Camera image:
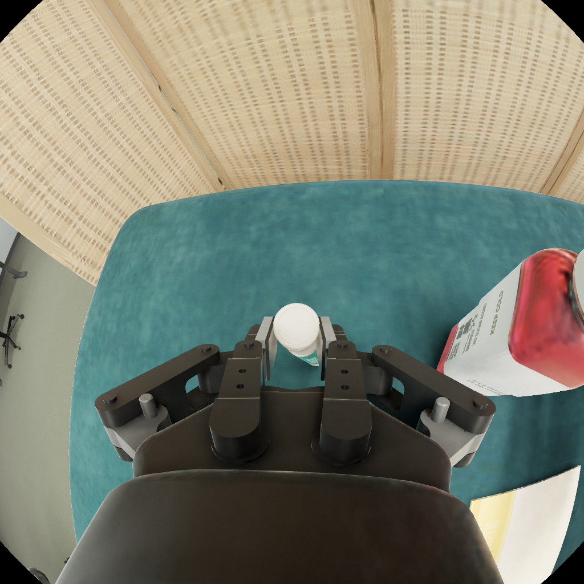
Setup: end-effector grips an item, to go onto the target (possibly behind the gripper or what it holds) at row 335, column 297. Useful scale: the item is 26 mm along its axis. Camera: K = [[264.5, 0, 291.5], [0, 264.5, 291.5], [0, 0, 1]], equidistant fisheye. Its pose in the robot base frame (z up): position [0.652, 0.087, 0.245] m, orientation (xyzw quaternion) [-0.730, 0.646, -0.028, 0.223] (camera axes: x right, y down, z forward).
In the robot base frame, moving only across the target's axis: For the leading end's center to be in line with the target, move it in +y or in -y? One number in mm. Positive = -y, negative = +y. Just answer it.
0
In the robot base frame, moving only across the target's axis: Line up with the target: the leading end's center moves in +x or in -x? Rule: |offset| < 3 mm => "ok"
ok
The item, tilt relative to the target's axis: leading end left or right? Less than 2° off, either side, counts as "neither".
Left
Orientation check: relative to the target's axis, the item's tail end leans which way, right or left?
Right
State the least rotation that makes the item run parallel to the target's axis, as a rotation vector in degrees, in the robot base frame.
[-14, 5, 0]
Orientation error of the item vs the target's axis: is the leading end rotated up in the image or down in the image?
Up
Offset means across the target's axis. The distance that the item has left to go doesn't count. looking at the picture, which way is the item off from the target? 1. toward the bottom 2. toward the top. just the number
2
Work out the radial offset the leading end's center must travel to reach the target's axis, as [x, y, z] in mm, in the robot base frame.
[-1.8, -0.1, 0.0]
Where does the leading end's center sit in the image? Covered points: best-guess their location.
[296, 331]
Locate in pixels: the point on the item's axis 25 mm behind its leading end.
[296, 325]
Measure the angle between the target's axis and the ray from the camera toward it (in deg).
18°
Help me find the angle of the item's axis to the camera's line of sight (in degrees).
6°
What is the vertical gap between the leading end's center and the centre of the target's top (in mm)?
4 mm
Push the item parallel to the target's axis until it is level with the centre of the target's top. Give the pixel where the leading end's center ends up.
[297, 332]
